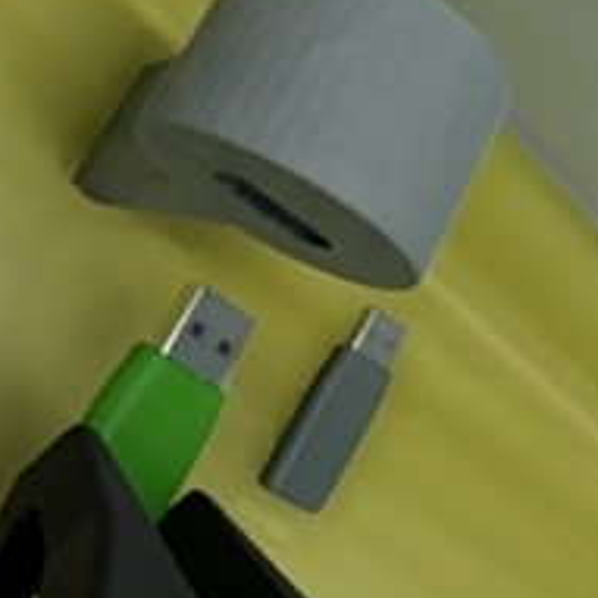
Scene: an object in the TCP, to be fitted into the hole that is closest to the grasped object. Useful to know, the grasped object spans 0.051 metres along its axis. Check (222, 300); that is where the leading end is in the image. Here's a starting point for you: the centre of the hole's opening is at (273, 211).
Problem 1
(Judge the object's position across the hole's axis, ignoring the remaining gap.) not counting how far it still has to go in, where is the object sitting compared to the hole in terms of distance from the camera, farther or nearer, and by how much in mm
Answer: farther, 4.7 mm
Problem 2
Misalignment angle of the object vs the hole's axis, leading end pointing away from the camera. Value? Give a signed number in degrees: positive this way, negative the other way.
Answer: +1.0
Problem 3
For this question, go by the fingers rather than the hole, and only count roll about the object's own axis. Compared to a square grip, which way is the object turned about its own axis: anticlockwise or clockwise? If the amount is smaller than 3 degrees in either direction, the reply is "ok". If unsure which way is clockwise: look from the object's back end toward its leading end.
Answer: Clockwise
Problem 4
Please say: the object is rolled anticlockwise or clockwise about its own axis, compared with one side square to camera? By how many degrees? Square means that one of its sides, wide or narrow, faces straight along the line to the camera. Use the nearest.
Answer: Clockwise, 35.2 degrees
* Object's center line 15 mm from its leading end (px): (170, 388)
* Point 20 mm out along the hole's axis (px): (204, 330)
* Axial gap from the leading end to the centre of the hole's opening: 14.3 mm
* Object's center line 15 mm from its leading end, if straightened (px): (170, 388)
